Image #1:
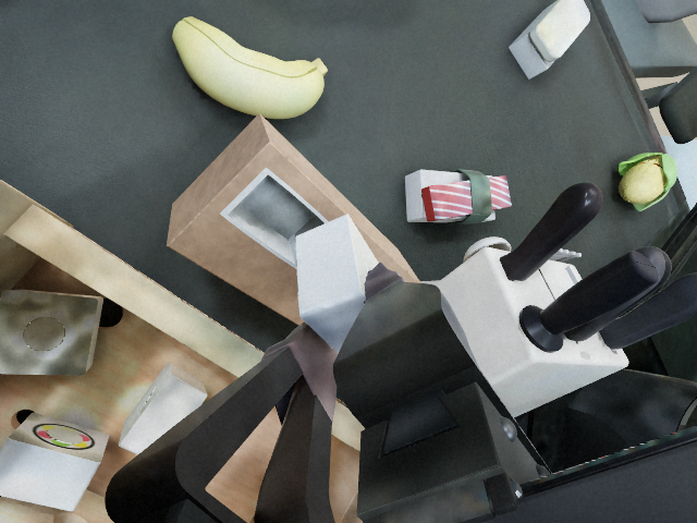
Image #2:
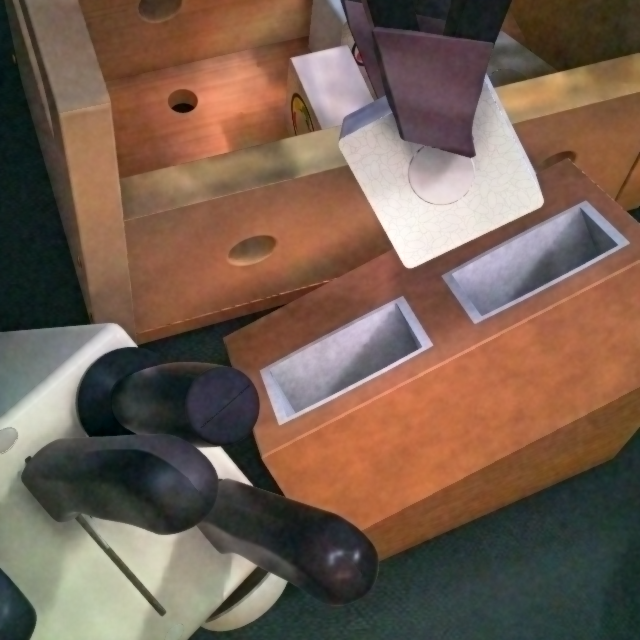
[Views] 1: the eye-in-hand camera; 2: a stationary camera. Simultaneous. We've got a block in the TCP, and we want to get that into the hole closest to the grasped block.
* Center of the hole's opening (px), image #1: [283, 223]
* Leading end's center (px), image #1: [342, 253]
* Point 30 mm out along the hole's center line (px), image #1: [294, 262]
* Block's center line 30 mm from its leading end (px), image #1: [351, 315]
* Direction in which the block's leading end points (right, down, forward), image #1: [-0.12, -0.73, 0.68]
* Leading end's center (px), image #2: [473, 223]
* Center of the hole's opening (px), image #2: [532, 260]
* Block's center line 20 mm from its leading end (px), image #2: [437, 155]
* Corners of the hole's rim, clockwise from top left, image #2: [451, 273], [579, 206], [619, 245], [482, 317]
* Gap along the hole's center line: 28 mm
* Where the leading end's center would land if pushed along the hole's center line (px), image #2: [508, 307]
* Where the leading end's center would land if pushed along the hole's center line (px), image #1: [325, 219]
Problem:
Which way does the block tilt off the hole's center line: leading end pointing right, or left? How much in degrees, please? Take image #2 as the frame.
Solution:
Right, 5°
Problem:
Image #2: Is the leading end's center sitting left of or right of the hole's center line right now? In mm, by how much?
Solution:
Left, 11 mm
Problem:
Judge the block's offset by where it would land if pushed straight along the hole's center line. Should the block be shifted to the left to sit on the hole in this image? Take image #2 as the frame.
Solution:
No
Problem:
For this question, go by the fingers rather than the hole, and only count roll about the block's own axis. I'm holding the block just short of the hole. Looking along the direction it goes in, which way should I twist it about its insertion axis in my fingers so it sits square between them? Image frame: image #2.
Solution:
Counterclockwise
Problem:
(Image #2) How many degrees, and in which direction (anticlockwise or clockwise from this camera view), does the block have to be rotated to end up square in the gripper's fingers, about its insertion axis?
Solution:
8°, anticlockwise
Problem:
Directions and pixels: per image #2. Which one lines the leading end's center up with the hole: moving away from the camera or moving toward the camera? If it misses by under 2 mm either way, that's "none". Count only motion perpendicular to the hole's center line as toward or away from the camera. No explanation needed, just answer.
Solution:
Away
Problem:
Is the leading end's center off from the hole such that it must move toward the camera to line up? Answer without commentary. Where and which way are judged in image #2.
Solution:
No
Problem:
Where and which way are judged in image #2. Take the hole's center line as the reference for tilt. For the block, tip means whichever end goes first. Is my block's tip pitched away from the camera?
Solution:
No.
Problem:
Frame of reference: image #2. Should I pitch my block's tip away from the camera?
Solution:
Yes.
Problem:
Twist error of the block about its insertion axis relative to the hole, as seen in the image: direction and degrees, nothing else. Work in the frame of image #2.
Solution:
clockwise 13°
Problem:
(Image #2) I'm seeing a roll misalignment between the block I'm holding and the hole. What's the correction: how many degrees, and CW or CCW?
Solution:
13° CCW
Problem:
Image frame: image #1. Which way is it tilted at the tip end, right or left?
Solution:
right
